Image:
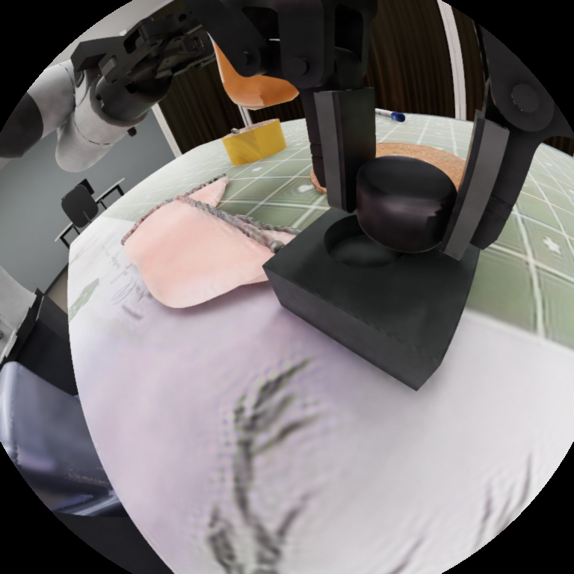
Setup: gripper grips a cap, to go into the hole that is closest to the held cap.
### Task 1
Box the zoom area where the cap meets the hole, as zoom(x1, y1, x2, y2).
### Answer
zoom(230, 90, 500, 360)
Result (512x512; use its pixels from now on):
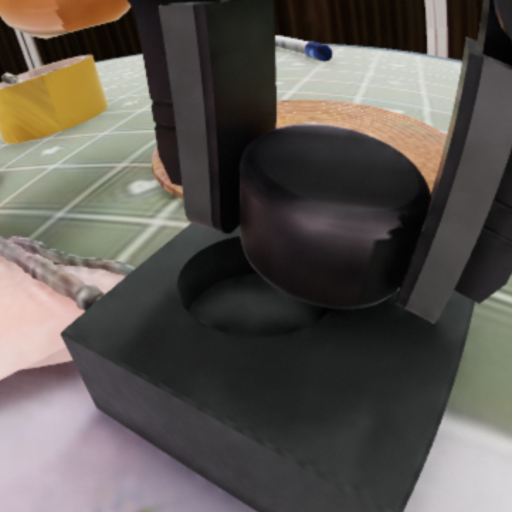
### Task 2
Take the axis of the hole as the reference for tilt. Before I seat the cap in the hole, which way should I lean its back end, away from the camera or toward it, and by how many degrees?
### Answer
Away from the camera, by 7 degrees.
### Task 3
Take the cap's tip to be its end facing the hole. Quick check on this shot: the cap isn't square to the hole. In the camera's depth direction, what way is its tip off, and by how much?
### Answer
Away from the camera, 7°
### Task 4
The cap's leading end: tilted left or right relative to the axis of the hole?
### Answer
Left
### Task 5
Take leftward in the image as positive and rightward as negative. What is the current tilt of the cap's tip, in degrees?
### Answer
6°
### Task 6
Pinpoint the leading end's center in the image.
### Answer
[324, 249]
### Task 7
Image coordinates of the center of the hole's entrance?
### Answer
[258, 277]
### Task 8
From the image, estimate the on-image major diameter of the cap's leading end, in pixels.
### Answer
167 px
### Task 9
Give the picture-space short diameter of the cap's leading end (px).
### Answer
107 px
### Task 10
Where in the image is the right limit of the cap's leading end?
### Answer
[402, 261]
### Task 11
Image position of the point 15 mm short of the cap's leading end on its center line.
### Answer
[336, 175]
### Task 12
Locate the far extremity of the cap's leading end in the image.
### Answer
[319, 201]
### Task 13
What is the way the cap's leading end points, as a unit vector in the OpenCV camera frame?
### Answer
[0.21, 0.54, 0.82]
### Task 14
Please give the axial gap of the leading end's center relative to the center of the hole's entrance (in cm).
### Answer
0.73 cm
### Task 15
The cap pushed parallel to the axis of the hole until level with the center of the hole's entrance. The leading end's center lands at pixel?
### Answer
[322, 282]
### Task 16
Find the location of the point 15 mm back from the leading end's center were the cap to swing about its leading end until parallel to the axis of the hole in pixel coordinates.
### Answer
[325, 169]
